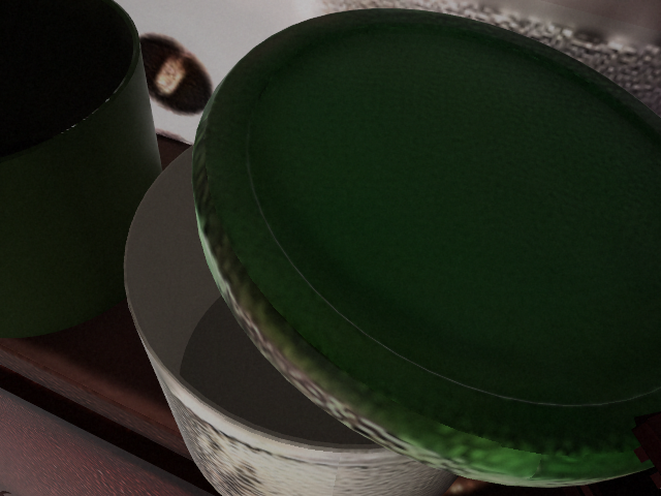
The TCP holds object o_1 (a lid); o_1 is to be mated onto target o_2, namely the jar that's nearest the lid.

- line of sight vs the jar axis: 40°
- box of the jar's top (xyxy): [123, 103, 566, 452]

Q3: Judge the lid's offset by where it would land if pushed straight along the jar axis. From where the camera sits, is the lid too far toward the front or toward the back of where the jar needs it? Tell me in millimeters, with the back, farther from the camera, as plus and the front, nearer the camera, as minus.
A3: -3.3 mm

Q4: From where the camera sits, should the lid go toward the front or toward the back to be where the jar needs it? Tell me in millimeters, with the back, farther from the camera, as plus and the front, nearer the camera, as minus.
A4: +3.3 mm
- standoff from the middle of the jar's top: 22.5 mm
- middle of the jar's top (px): [347, 239]

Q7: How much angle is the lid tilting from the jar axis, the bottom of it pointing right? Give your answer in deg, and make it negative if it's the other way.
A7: -9
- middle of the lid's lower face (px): [469, 212]
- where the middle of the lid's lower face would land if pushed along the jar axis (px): [448, 272]
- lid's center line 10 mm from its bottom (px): [488, 180]
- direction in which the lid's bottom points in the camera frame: [-0.21, 0.61, 0.77]
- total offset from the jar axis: 27.1 mm
